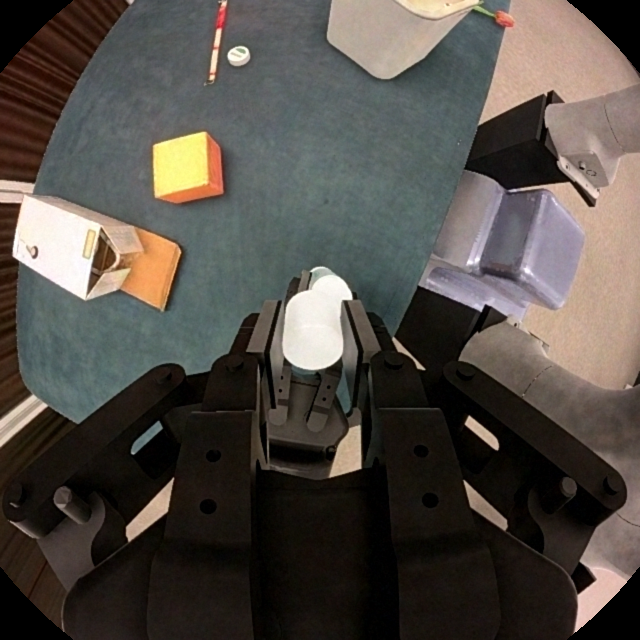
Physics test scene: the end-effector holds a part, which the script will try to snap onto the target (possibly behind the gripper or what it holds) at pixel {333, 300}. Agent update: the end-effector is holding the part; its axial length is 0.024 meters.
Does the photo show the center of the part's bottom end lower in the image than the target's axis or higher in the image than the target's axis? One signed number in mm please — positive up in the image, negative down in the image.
-0.2
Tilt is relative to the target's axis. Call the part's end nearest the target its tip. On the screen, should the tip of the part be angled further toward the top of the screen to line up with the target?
No
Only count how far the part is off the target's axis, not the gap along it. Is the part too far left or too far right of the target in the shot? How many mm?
Left, 13.1 mm
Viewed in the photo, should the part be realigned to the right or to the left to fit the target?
Right
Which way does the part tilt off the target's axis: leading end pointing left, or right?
right
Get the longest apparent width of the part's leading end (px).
53 px
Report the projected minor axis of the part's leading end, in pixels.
43 px
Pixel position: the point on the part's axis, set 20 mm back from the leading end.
[312, 342]
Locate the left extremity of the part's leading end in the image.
[285, 312]
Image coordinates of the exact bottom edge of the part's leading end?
[312, 333]
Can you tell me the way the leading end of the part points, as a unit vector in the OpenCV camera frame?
[-0.03, -0.60, 0.80]
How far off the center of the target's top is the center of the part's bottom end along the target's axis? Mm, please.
Hard to tell from nearly end-on: about 16 to 32 mm. A look from the side would help.
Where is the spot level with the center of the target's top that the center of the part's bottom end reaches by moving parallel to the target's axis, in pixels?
[309, 300]
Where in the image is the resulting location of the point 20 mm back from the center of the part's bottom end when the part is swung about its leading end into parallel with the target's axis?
[315, 326]
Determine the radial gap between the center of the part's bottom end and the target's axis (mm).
13.1 mm
